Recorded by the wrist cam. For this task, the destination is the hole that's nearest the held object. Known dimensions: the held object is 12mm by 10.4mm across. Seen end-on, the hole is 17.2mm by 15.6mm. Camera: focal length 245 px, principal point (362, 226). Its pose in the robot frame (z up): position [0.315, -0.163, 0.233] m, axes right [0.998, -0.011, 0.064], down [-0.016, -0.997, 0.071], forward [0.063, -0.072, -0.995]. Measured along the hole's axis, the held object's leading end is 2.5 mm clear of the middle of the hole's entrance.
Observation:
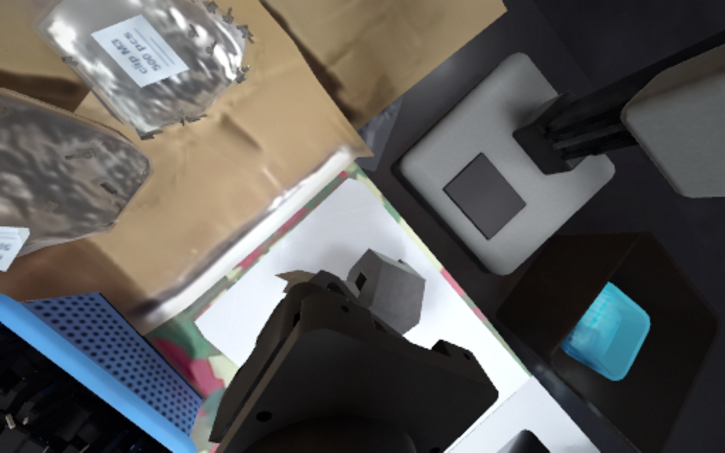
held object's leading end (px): (353, 294)
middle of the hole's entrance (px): (358, 285)
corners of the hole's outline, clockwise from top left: (360, 271), (367, 278), (355, 300), (350, 290)
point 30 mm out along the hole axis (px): (322, 270)
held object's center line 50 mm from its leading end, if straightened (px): (287, 269)

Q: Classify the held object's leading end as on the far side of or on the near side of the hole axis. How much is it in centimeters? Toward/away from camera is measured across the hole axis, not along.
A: Can't tell exactly from this view: somewhere between 1.00 cm to the near side and 0.10 cm to the far side. A closer look or another angle would help.

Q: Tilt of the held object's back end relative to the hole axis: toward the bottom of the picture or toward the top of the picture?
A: down

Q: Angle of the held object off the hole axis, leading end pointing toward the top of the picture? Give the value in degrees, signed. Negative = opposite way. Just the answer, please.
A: +7

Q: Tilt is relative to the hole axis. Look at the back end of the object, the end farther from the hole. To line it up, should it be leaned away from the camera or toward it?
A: Away

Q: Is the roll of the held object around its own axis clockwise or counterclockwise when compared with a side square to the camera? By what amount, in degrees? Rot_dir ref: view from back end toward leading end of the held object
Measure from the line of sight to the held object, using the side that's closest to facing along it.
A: Unclear from this view: probably between 68° clockwise and 30° clockwise. A closer look or another angle would help.

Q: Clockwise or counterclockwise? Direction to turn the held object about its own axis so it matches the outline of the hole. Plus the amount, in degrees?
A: Hard to tell from this view: probably between 6° clockwise and 33° counterclockwise. I'd look again from closer, or from another side.

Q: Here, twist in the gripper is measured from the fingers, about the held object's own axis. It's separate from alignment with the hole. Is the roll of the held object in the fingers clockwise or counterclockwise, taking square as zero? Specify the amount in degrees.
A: Hard to tell from this view: probably between 33° clockwise and 5° counterclockwise. A closer look or another angle would help.

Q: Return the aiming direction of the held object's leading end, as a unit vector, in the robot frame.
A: [0.79, -0.37, -0.49]

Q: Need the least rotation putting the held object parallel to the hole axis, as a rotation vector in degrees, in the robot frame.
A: [-7, -13, -2]

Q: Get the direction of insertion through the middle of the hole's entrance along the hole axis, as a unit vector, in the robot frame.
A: [0.86, -0.45, -0.25]
